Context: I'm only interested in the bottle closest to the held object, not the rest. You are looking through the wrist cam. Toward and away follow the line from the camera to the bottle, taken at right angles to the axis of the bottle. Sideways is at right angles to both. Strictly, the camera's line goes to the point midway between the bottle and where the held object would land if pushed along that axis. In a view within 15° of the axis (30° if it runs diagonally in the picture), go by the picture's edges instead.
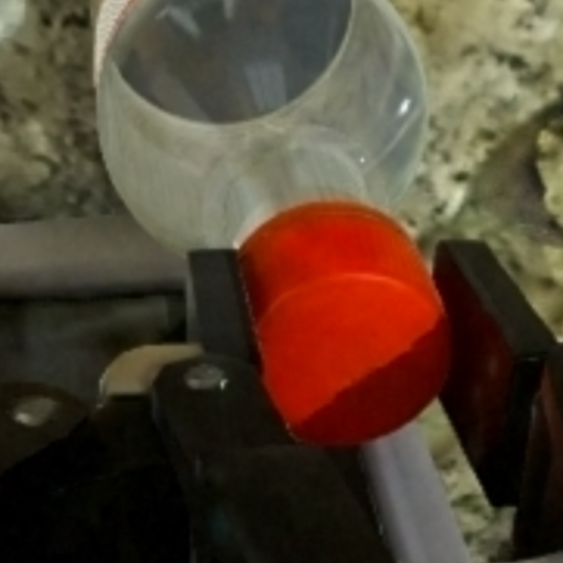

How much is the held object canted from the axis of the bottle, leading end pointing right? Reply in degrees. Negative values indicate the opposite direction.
1
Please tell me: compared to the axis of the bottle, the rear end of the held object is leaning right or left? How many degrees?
1° left
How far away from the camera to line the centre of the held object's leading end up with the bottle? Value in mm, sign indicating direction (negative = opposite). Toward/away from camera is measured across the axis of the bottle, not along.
3.5
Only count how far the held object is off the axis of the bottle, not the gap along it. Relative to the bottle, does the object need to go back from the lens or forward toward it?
Back from the lens, 3.5 mm.
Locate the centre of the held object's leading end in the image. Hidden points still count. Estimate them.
(324, 291)
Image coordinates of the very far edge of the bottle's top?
(321, 292)
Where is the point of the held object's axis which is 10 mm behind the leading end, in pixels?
(335, 327)
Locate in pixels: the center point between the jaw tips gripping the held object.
(325, 307)
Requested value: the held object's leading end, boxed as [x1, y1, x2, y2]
[224, 200, 424, 374]
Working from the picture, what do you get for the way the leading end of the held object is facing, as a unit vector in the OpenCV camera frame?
[-0.04, -0.52, 0.86]
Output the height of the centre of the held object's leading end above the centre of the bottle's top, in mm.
34.6
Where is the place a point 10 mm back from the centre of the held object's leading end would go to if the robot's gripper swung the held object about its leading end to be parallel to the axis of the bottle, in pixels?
(335, 325)
